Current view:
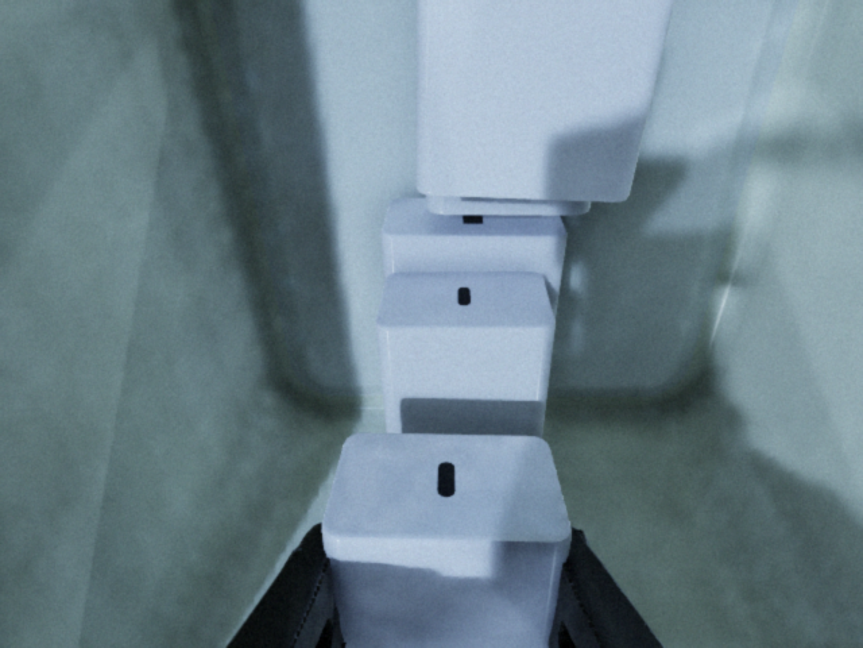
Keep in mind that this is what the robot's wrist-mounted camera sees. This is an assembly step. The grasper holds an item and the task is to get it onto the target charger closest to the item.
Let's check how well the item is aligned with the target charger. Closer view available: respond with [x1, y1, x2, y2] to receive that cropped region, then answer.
[280, 188, 740, 648]
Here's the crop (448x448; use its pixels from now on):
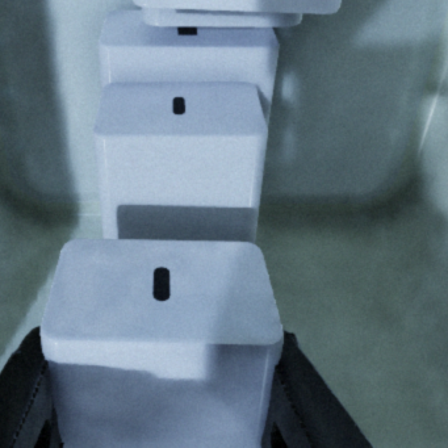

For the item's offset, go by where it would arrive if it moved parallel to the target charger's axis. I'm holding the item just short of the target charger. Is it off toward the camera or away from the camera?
It's off away from the camera.

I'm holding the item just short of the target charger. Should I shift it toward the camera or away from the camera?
I should shift it toward the camera.

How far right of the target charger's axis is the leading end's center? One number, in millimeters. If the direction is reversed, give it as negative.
-4.2

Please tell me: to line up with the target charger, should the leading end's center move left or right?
Right

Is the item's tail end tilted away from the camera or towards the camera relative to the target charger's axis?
Towards

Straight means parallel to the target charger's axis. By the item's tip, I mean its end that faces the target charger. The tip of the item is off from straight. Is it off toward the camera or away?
away
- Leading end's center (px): (160,316)
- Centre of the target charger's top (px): (179,208)
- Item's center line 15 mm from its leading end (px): (159,375)
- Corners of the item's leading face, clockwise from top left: (67,235), (257,239), (239,384), (78,380)
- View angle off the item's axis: 46°
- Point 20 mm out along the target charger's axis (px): (179,271)
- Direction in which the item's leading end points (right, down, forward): [0.03, -0.44, 0.90]
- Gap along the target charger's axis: 23.8 mm
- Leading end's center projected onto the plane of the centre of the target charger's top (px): (162,237)
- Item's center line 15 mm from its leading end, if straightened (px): (158,381)
